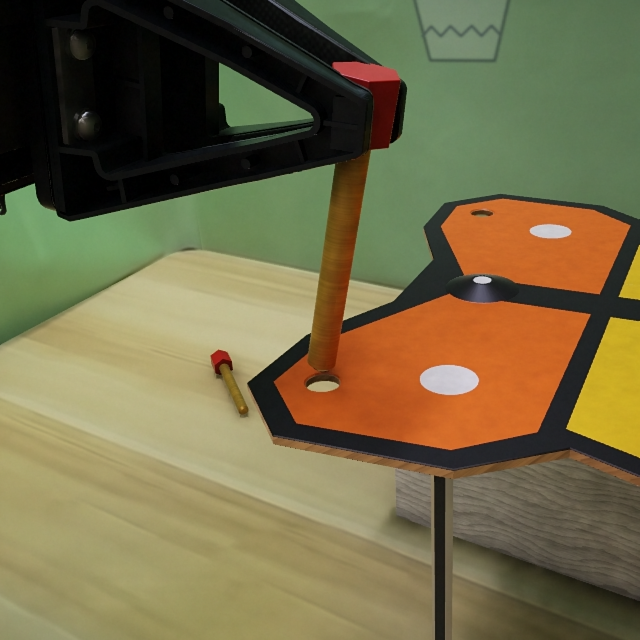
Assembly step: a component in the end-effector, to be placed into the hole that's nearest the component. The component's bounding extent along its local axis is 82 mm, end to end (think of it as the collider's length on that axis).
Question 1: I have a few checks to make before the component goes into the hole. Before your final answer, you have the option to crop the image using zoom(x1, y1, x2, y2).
zoom(230, 240, 410, 420)
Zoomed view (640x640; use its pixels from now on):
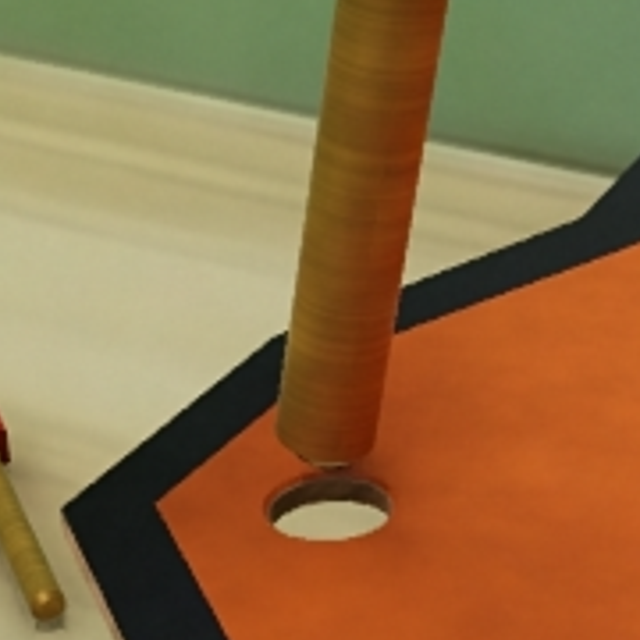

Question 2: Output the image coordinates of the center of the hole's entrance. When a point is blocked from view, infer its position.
(330, 504)

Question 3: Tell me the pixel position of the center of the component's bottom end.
(322, 448)

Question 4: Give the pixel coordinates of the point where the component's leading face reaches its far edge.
(321, 419)

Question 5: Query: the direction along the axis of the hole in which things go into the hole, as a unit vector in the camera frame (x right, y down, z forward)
[0.06, 0.90, 0.44]

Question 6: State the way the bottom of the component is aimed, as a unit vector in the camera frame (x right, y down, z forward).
[-0.12, 0.84, 0.52]

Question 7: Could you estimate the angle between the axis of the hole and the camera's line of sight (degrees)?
59

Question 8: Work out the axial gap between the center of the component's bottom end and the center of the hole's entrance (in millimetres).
3.8

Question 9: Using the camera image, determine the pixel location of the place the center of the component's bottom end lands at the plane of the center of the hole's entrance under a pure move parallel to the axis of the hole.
(325, 490)

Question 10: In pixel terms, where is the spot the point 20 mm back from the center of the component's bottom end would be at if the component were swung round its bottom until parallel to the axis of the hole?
(306, 218)

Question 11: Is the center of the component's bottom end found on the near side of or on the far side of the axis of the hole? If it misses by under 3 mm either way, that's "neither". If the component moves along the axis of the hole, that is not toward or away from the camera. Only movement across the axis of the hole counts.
neither

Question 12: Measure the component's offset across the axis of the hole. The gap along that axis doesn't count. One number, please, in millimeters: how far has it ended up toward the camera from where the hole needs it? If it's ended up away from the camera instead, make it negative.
-2.3 mm

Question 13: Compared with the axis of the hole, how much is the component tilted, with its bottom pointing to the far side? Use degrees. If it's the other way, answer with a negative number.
6

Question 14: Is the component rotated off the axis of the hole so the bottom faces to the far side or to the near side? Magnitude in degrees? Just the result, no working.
6 degrees to the far side

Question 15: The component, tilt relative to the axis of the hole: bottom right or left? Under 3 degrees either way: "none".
Left

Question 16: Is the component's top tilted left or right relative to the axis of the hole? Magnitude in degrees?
11 degrees right
